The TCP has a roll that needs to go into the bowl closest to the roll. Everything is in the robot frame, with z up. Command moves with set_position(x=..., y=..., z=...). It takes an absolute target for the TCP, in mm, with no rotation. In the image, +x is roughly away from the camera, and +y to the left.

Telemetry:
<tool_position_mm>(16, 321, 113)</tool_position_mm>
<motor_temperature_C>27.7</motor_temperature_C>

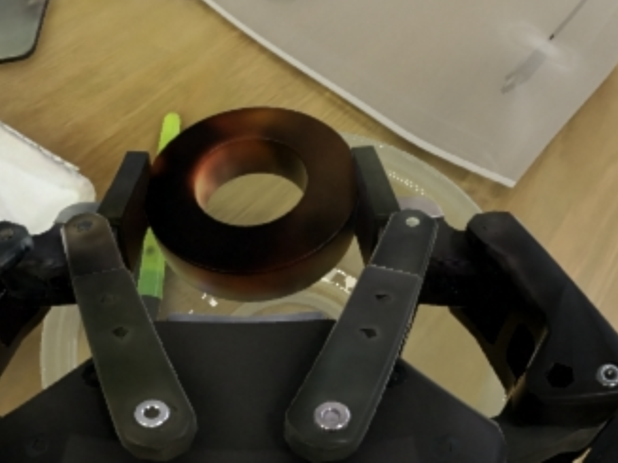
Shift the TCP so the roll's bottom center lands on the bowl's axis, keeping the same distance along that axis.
set_position(x=-18, y=319, z=113)
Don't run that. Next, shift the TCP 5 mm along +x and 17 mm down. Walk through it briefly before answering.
Now at (16, 321, 113)
Move by (5, 0, -17)
x: 16 + 5 = 21
y: 321 + 0 = 321
z: 113 - 17 = 96
=> set_position(x=21, y=321, z=96)
